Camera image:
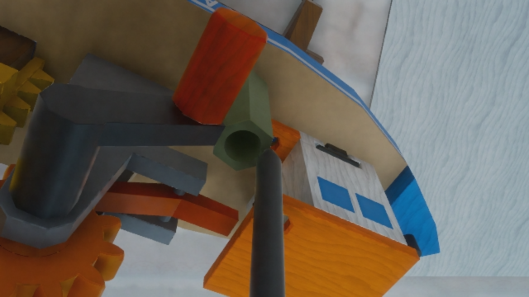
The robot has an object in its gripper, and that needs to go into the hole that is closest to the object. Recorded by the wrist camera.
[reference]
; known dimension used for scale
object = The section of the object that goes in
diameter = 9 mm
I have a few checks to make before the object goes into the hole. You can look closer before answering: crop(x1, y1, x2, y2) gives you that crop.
crop(180, 80, 350, 250)
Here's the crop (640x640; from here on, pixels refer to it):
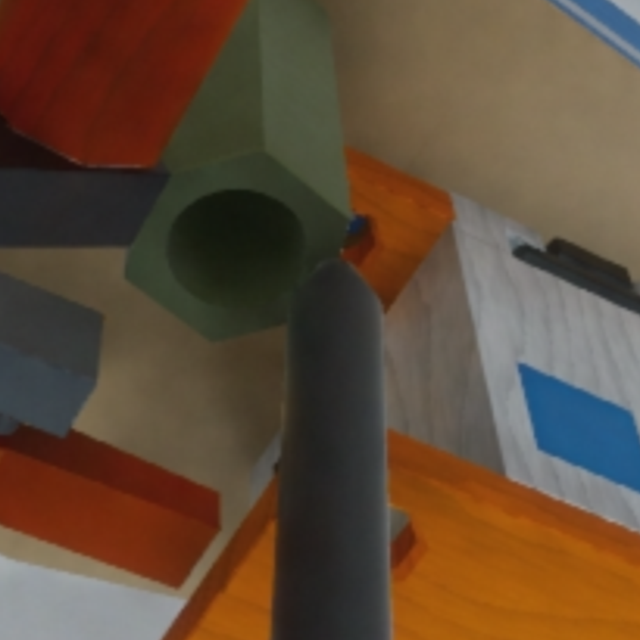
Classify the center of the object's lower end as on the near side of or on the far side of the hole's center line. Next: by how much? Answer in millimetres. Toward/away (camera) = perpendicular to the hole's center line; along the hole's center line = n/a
2.4 mm to the far side
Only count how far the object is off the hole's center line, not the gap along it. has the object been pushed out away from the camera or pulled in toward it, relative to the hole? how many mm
pushed out away from the camera, 2.4 mm
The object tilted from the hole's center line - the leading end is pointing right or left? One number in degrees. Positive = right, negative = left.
3
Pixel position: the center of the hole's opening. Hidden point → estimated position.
(237, 250)
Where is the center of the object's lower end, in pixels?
(335, 274)
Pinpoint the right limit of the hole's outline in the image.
(308, 246)
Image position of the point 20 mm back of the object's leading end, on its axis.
(334, 396)
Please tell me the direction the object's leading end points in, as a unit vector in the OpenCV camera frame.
[0.02, -0.53, 0.85]
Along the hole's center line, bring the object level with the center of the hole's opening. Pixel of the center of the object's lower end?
(334, 265)
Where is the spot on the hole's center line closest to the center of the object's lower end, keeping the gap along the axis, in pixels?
(237, 259)
